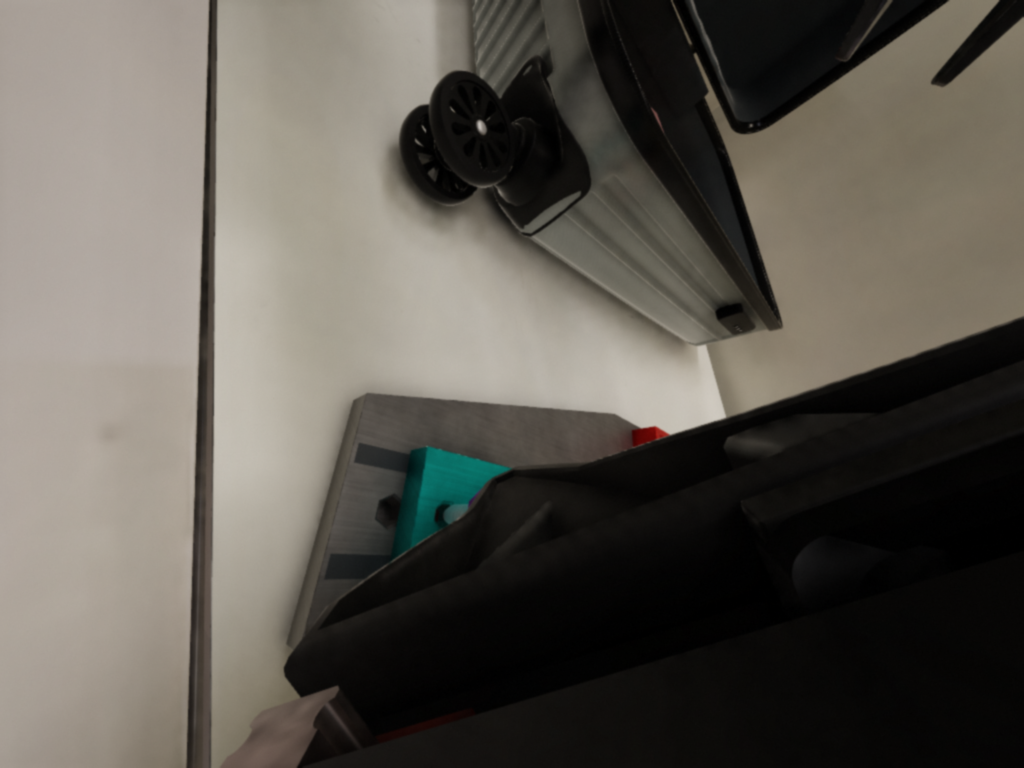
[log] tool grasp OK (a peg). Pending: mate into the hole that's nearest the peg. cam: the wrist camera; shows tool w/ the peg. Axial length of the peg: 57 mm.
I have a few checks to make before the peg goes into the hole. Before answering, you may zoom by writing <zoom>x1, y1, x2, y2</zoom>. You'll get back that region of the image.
<zoom>380, 450, 480, 550</zoom>
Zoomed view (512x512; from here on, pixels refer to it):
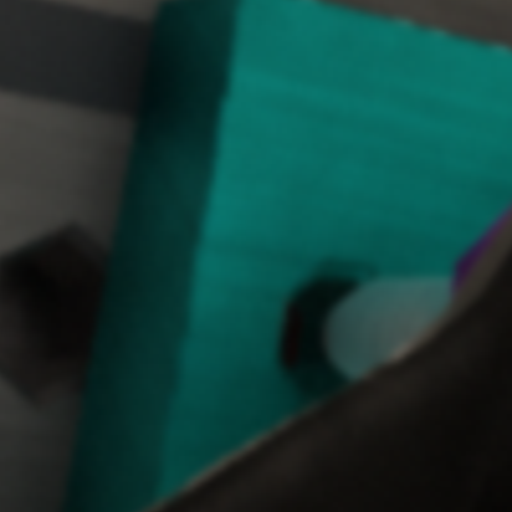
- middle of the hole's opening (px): [339, 335]
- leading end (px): [349, 333]
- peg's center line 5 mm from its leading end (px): [387, 334]
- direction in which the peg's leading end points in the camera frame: [-0.70, 0.24, 0.67]
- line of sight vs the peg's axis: 35°
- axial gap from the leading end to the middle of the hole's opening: 3.9 mm
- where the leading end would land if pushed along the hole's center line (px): [320, 333]
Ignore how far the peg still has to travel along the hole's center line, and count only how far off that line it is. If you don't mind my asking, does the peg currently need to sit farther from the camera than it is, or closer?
farther
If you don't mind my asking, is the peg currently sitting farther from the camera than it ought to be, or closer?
closer
